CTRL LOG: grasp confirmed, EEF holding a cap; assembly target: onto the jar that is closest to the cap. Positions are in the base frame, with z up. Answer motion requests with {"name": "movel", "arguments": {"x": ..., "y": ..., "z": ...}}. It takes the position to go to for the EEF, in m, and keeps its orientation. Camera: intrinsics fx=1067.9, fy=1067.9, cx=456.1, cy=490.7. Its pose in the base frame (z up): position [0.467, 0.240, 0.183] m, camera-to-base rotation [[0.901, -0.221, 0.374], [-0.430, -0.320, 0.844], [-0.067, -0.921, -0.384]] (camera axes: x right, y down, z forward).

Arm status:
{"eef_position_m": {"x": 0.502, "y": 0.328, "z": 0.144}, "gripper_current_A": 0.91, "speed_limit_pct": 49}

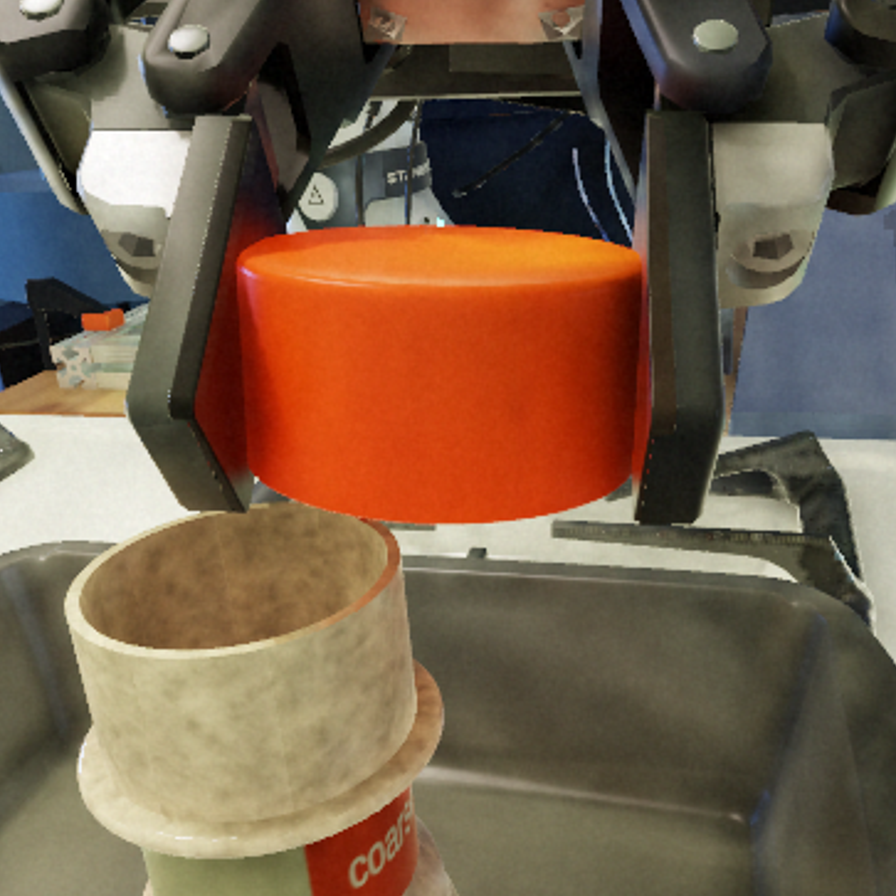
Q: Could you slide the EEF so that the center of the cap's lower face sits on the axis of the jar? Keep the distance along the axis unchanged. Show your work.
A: Now at {"x": 0.502, "y": 0.328, "z": 0.144}
Move by {"x": -0.023, "y": 0.009, "z": 0.000}
x: 0.502 - 0.023 = 0.479
y: 0.328 + 0.009 = 0.337
z: 0.144 + 0.000 = 0.144
Final answer: {"name": "movel", "arguments": {"x": 0.479, "y": 0.337, "z": 0.144}}

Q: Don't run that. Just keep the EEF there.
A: {"name": "movel", "arguments": {"x": 0.502, "y": 0.328, "z": 0.144}}
